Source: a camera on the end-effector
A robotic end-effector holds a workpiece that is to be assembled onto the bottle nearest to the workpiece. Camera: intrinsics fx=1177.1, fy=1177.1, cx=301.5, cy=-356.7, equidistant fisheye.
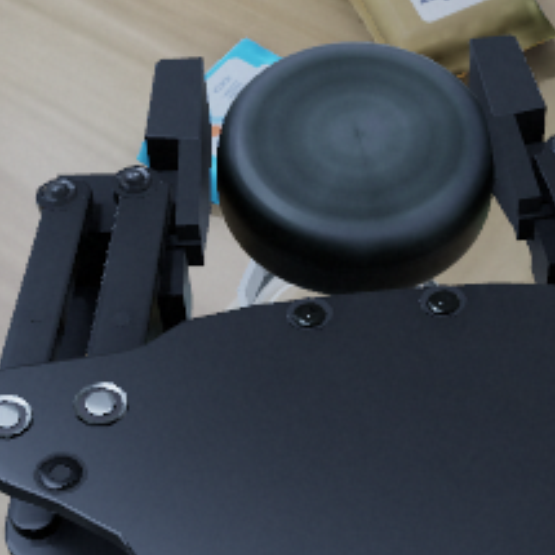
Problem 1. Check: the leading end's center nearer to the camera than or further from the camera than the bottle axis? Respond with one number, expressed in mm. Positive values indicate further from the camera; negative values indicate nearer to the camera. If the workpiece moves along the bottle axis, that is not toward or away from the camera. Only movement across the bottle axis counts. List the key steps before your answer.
Leading end at (354, 184), bottle at (329, 292)
Gap along the axis ≈ 55.0 mm
Pushed straight on, it lands at (364, 342)
Its miss has a component of 52.4 px nearer to the camera
Scale that way ≈ 4.43 px/mm
Offset = 52.4 / 4.43 = 11.8 mm
Answer: -11.8
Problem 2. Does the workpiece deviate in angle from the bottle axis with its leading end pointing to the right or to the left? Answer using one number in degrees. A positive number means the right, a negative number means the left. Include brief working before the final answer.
Leading end at (354, 184)
10 mm back along its center line: (357, 145)
If it were straight, that would be at (352, 146)
The difference has a component of 5.1 px to the right
At about 6.89 px/mm, that's 5.1 / 6.89 = 0.7 mm
Its rear end leans asin(0.7 / 10) = 4° that way, so its leading end points to the left
Answer: -4
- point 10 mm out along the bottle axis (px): (326, 267)
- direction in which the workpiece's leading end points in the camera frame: [-0.01, 0.88, 0.48]
